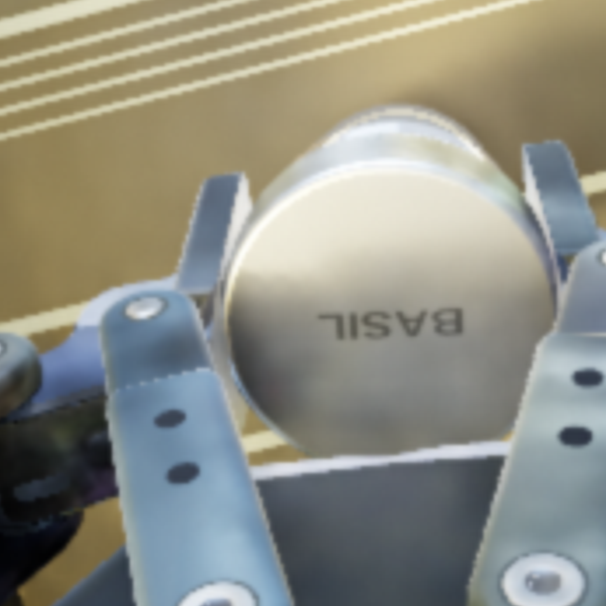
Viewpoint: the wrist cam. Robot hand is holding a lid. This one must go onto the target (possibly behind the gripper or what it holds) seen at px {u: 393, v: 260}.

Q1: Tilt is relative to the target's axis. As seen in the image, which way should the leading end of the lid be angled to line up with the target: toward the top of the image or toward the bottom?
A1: bottom
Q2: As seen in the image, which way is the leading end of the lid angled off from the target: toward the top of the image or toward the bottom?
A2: top
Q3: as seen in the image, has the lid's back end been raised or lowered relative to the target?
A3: it's been lowered.
